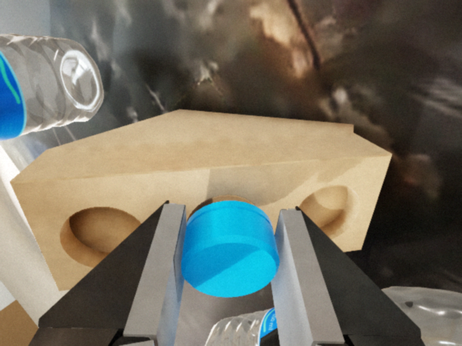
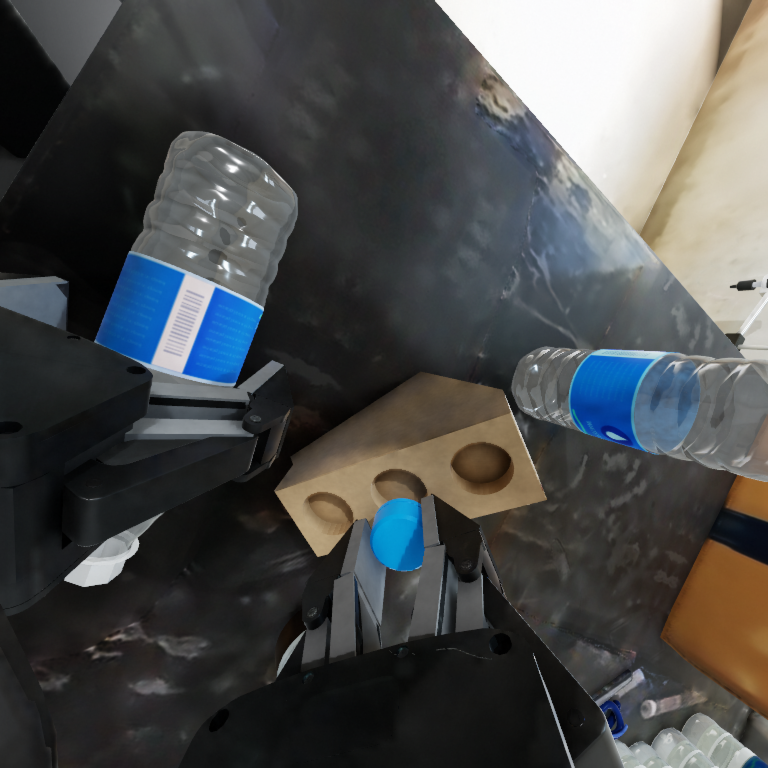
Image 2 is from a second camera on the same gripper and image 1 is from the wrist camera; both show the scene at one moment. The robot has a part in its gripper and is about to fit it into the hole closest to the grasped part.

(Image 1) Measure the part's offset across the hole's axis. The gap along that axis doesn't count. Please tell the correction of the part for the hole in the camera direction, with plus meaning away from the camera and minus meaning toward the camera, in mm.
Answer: +9 mm
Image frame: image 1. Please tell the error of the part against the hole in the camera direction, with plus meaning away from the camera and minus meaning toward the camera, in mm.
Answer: -9 mm
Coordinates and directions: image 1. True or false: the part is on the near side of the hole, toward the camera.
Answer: True
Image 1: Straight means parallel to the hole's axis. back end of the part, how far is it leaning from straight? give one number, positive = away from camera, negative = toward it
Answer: +6°
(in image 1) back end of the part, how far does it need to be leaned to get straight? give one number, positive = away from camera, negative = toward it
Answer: -6°
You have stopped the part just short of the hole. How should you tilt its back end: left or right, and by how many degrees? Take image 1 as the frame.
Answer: Right, 9°
